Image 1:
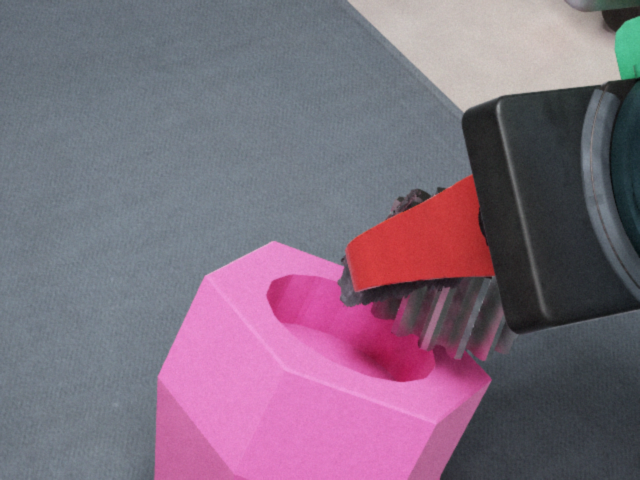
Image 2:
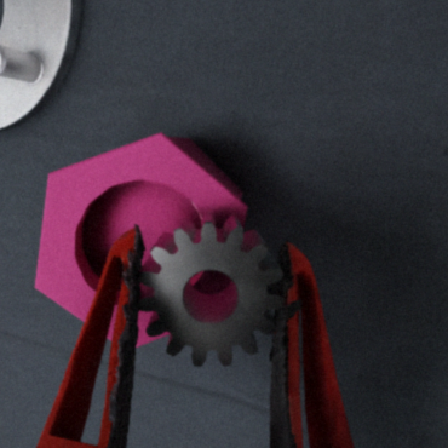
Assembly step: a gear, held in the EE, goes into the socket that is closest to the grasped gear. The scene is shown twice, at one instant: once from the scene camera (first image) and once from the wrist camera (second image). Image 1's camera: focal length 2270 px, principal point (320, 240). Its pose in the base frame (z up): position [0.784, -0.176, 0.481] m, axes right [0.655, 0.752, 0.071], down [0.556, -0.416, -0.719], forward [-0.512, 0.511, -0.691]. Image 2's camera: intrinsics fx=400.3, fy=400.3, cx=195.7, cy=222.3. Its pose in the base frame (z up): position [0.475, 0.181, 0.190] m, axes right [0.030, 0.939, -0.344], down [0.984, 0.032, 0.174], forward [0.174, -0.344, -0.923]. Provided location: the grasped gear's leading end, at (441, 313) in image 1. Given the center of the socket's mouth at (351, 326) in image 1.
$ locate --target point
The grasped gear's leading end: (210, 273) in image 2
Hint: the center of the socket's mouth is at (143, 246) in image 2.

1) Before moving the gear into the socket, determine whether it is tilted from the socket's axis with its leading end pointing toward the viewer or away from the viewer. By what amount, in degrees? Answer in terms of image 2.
Away, 4 degrees
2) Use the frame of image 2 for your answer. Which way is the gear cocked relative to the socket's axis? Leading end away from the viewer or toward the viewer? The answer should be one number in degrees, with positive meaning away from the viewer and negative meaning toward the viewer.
4
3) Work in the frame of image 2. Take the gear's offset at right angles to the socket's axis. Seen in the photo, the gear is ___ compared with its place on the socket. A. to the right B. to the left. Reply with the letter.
A
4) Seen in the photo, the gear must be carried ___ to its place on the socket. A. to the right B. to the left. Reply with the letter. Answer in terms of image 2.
B
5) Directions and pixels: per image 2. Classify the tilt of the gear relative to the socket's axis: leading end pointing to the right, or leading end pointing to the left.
Right
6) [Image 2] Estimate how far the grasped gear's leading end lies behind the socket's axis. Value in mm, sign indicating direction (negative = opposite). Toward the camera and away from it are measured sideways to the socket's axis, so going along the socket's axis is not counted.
13.3
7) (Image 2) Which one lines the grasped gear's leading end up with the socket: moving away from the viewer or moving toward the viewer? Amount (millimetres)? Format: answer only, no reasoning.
Toward, 13.3 mm
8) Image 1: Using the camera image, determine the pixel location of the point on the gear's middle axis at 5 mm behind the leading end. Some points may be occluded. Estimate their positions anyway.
(447, 297)
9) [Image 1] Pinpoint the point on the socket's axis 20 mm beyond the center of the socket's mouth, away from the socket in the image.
(384, 261)
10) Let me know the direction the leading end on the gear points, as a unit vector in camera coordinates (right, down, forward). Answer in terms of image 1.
[-0.28, 0.83, 0.48]
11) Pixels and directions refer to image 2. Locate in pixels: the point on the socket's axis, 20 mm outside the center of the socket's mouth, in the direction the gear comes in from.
(142, 261)
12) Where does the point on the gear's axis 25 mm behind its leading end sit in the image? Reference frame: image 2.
(210, 296)
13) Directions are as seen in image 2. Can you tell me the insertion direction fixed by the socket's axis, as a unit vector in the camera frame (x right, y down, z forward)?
[-0.12, -0.17, 0.98]
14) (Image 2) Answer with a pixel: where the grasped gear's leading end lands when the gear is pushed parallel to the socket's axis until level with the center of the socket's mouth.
(206, 266)
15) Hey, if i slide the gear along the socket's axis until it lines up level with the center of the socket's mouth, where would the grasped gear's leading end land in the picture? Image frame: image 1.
(427, 339)
